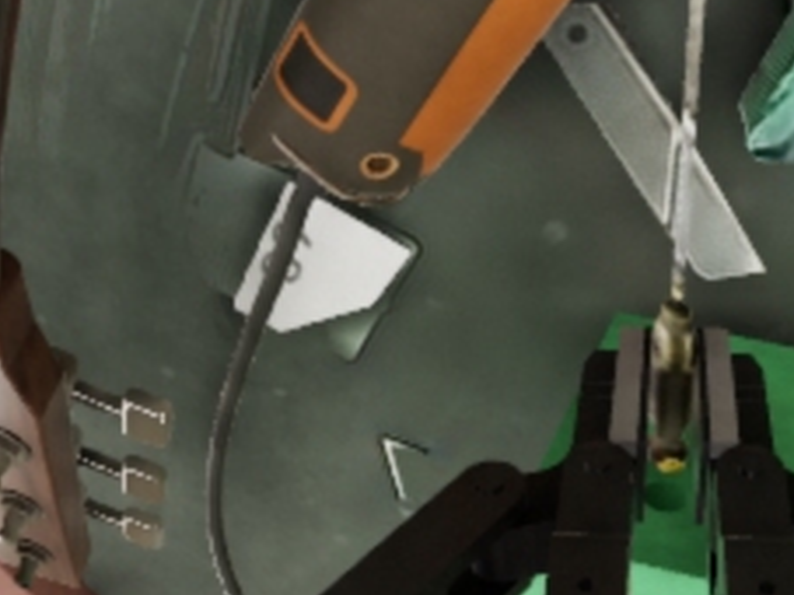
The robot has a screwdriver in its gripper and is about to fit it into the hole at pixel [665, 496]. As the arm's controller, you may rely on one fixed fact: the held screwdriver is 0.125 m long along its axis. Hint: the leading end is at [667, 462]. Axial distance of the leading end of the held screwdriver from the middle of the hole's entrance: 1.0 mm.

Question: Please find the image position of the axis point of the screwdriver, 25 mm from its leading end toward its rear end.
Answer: [671, 392]

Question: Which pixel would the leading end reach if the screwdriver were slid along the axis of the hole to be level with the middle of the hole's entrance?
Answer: [666, 465]

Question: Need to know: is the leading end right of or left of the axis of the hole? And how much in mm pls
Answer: 0.1 mm right

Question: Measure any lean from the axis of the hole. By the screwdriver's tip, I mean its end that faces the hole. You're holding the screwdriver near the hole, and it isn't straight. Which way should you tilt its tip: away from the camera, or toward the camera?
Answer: toward

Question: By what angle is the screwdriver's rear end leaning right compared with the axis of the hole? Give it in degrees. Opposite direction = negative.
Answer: 0

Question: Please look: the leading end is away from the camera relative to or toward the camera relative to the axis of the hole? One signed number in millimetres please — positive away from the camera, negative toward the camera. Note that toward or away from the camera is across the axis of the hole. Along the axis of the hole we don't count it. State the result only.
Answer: 9.6

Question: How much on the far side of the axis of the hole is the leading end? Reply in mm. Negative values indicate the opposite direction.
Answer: 9.6
